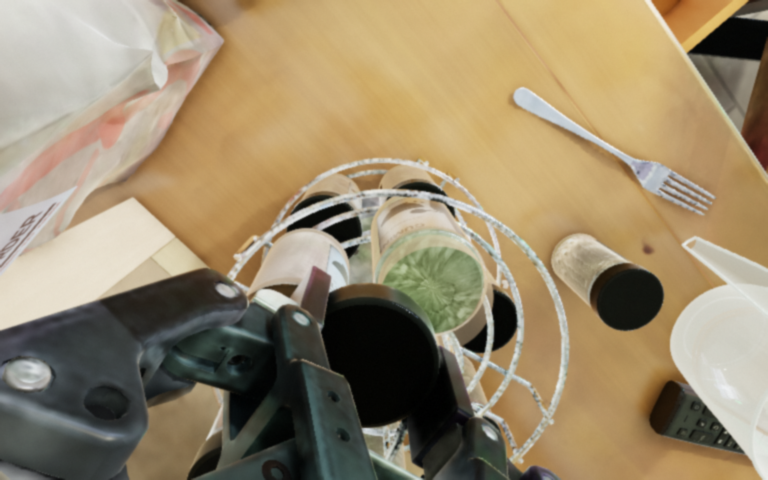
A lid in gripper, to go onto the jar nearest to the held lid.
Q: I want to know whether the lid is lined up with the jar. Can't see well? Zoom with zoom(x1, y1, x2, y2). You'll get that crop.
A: zoom(150, 60, 570, 480)
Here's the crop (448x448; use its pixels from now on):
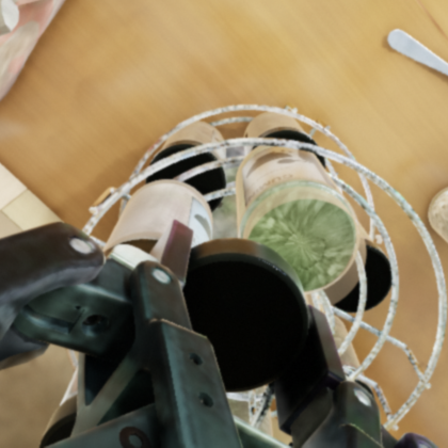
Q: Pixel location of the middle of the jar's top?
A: (300, 243)
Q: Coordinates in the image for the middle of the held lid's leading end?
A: (231, 305)
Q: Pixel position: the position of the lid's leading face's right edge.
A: (304, 295)
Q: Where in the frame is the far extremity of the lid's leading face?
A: (242, 368)
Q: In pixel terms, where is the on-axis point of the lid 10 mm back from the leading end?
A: (230, 323)
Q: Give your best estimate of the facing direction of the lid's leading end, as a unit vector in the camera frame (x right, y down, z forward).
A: [-0.02, -0.29, 0.96]
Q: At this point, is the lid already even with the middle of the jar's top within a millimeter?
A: no
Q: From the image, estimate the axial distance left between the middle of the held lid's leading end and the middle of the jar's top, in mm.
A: 22.3 mm
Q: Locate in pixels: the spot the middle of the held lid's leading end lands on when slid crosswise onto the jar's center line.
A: (309, 271)
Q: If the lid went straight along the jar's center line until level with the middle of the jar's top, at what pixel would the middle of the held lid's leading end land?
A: (231, 274)
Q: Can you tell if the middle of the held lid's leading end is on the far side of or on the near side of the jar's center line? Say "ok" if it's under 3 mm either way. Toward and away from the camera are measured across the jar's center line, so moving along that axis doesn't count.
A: far side
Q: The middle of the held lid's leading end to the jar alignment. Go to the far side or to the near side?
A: near side
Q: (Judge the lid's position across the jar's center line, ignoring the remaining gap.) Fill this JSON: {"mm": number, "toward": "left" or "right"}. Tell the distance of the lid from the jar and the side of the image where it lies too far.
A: {"mm": 25.4, "toward": "left"}
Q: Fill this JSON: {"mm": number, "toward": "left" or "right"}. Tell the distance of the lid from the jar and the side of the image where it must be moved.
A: {"mm": 25.4, "toward": "right"}
